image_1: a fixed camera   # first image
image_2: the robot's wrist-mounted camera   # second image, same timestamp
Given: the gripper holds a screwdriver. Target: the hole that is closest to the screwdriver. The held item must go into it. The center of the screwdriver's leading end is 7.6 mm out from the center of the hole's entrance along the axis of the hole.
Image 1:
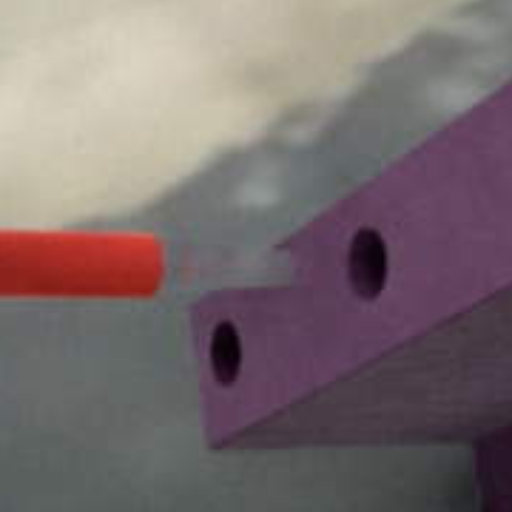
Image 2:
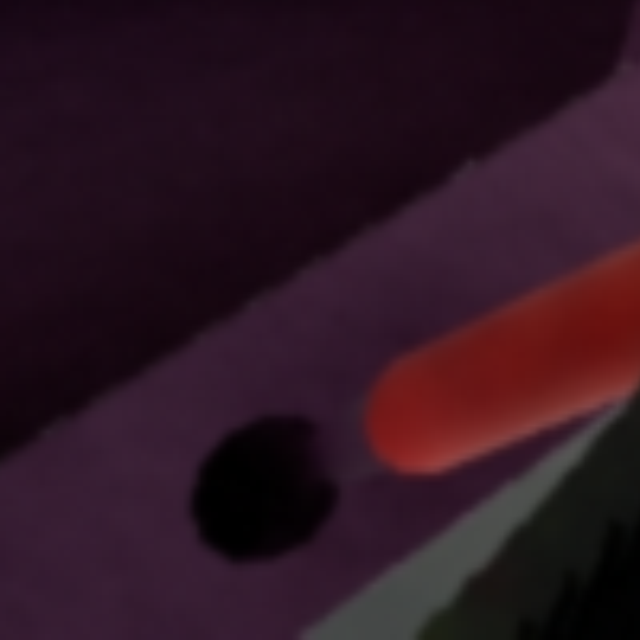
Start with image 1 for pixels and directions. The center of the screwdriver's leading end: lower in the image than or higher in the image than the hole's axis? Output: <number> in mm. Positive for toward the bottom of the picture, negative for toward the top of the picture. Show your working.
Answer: Leading end at (288, 268), hole at (367, 264)
Gap along the axis ≈ 7.6 mm
Pushed straight in, it lands at (357, 269)
Its miss has a component of 5.0 px toward the bottom of the picture
Scale that way ≈ 10.53 px/mm
Offset = 5.0 / 10.53 = 0.5 mm
Answer: 0.5
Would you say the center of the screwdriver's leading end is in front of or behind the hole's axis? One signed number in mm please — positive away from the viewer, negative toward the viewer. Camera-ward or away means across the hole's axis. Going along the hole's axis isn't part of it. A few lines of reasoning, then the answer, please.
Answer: Image 1: leading end at (288, 268), hole at (367, 264)
Image 2: leading end at (341, 448), hole at (268, 487)
Let g be the gap along the axis, d the offset away from image 1's camera, and s the offset downward in image 1
s ≈ 0.5 mm
In image 1 it looks 7.4 mm out along the axis: 0.86 g + 0.52 d = 7.4
In image 2 it looks 3.5 mm out along the axis: 0.24 g + 0.96 d + 0.12 s = 3.5
Solving: g = 7.6 mm, d = 1.7 mm
Answer: 1.7
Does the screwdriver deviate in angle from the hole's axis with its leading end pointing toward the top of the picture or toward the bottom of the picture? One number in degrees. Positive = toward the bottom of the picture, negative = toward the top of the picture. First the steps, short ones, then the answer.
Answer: Leading end at (288, 268)
20 mm back along its center line: (90, 265)
If it were straight, that would be at (91, 265)
The difference has a component of 0.7 px toward the top of the picture
At about 11.23 px/mm, that's 0.7 / 11.23 = 0.1 mm
Its tail end leans asin(0.1 / 20) = 0° that way
Answer: 0
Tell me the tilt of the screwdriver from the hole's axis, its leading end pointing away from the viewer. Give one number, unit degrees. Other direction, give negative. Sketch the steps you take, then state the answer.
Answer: Leading end at (288, 268)
20 mm back along its center line: (90, 265)
If it were straight, that would be at (91, 265)
The difference has a component of 2.0 px away from the viewer
At about 4.34 px/mm, that's 2.0 / 4.34 = 0.5 mm
Its tail end leans asin(0.5 / 20) = 1° that way, so its leading end points toward the viewer
Answer: -1
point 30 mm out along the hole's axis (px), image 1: (74, 260)
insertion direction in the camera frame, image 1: [0.90, 0.05, 0.44]
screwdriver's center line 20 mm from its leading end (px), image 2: (469, 391)
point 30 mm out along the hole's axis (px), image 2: (438, 409)
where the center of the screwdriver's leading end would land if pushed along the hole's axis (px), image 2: (301, 466)
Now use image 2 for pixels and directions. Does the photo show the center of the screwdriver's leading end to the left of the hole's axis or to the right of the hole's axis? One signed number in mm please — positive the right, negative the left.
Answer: 1.3
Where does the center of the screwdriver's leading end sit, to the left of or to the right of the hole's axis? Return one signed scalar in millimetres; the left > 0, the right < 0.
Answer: -1.3
